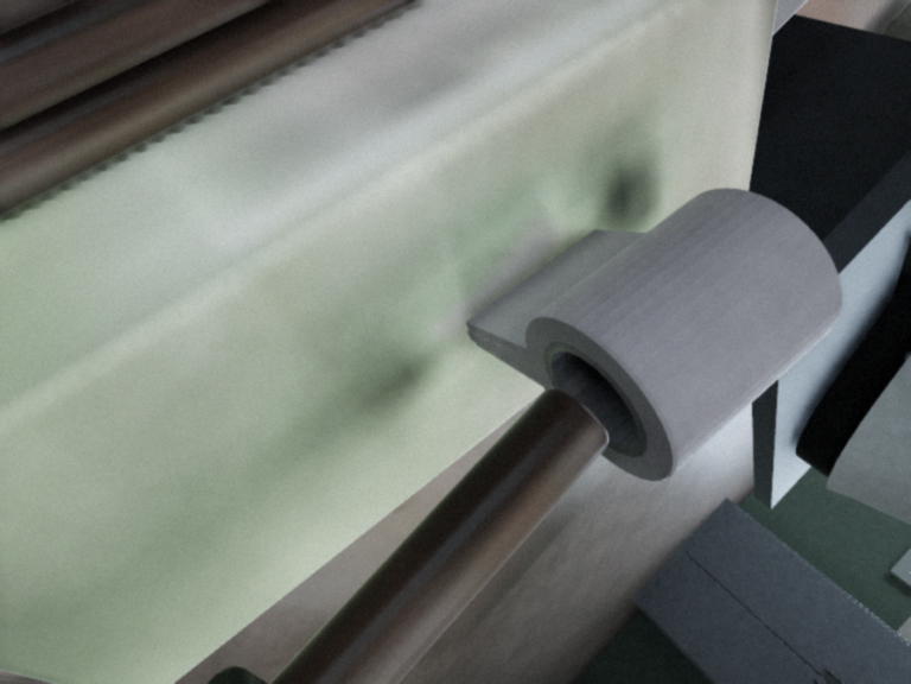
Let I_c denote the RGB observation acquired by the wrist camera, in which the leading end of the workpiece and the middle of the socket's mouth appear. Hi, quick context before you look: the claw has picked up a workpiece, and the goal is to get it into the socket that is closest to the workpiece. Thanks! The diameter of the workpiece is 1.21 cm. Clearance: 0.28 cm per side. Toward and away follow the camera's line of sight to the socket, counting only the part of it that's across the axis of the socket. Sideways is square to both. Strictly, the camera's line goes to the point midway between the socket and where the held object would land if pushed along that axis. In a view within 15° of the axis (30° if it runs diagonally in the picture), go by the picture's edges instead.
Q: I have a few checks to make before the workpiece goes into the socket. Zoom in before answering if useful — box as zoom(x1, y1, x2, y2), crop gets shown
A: zoom(360, 250, 740, 630)
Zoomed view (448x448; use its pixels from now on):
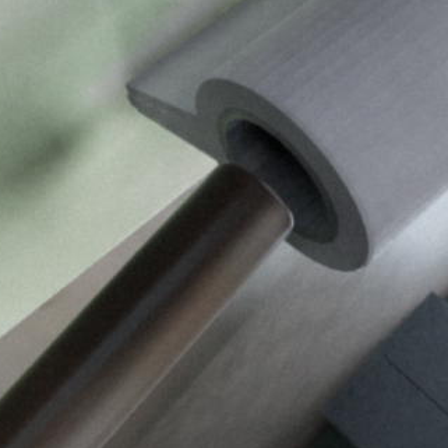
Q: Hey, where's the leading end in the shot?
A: (258, 192)
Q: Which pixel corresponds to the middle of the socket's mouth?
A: (274, 176)
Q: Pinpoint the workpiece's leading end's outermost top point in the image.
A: (222, 158)
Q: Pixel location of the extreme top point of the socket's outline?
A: (228, 122)
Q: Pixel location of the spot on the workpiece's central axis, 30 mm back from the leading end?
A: (92, 375)
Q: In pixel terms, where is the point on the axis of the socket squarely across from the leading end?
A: (256, 190)
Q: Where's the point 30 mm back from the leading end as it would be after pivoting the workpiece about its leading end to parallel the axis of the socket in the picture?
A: (69, 348)
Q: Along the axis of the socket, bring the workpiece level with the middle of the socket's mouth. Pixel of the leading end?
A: (276, 177)
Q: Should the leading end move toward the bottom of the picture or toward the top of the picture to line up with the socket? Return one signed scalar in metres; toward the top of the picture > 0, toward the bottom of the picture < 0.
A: 0.0003
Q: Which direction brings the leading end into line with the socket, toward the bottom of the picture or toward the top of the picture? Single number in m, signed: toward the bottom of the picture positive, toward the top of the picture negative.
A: -0.0003
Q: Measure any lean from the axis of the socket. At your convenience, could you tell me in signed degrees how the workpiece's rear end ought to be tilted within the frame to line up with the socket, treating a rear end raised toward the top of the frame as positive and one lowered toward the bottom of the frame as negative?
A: +8°
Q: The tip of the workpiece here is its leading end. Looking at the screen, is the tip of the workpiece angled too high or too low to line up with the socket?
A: Too high
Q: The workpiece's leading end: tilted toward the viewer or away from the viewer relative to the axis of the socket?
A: toward
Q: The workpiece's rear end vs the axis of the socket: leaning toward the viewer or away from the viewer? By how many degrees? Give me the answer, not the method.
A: away, 5 degrees
